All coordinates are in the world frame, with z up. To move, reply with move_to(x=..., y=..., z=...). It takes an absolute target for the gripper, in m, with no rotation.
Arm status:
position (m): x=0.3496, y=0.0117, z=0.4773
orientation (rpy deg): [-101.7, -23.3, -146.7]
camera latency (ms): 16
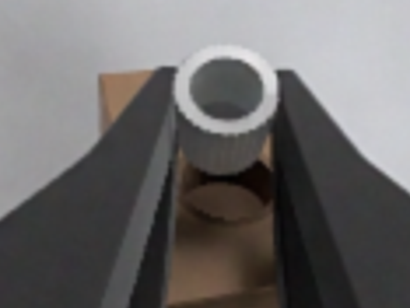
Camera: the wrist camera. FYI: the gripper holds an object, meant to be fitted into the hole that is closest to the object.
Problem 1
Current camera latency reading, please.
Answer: 16 ms
